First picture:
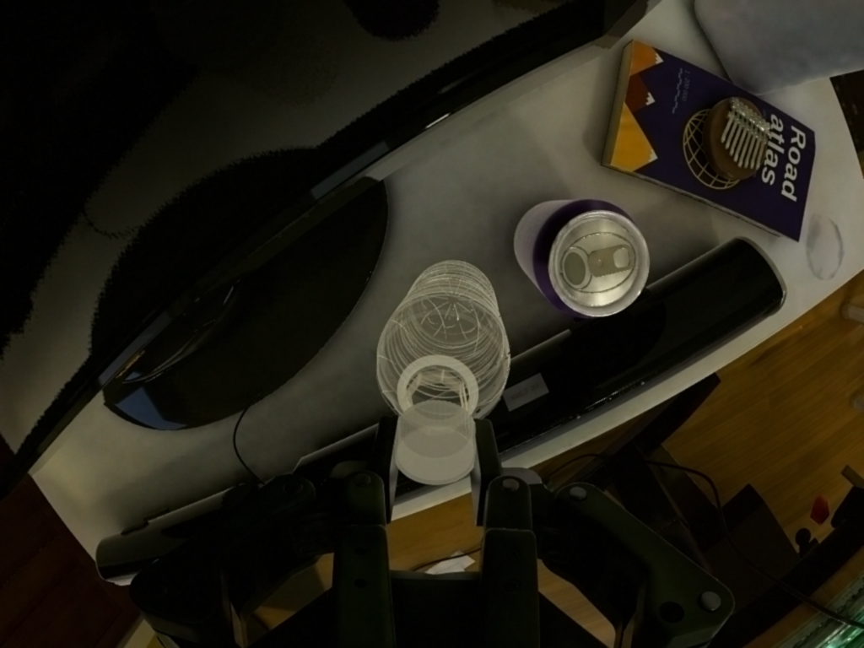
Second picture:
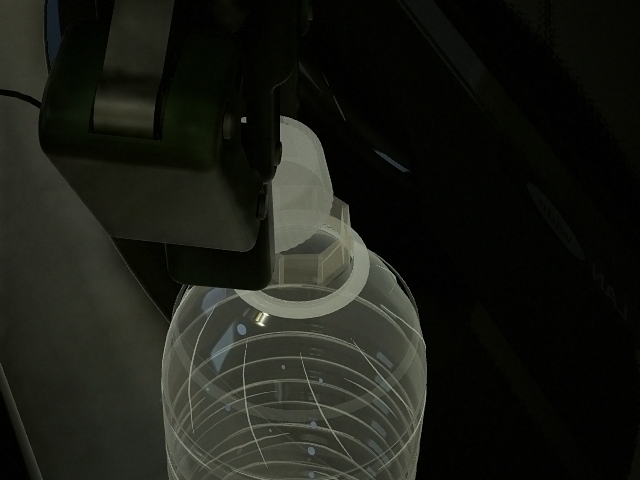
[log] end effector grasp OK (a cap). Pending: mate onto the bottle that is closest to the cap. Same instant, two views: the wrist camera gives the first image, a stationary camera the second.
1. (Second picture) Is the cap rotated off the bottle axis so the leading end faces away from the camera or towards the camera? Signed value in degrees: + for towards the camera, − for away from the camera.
-2.8
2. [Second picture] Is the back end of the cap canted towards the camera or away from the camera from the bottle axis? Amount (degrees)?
2.8° towards
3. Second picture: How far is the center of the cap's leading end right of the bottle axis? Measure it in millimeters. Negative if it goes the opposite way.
-7
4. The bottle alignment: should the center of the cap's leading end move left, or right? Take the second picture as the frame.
right
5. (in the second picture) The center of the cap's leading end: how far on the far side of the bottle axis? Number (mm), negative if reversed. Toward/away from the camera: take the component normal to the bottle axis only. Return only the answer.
0
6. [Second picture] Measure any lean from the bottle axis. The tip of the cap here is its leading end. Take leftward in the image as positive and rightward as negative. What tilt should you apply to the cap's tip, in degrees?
10.2°
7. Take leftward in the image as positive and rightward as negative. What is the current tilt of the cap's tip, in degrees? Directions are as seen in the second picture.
-10.2°
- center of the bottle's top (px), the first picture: (434, 408)
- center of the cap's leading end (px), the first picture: (435, 432)
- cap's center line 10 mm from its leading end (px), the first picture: (435, 450)
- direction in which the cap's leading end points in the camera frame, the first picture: [0.01, -0.43, 0.90]
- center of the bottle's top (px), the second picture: (298, 221)
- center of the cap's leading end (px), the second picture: (266, 203)
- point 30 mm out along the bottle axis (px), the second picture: (301, 118)
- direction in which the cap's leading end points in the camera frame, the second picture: [0.15, 0.64, 0.75]
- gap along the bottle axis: 5 mm
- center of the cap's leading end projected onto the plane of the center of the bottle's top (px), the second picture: (266, 220)
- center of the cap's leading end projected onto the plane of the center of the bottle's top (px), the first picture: (436, 425)
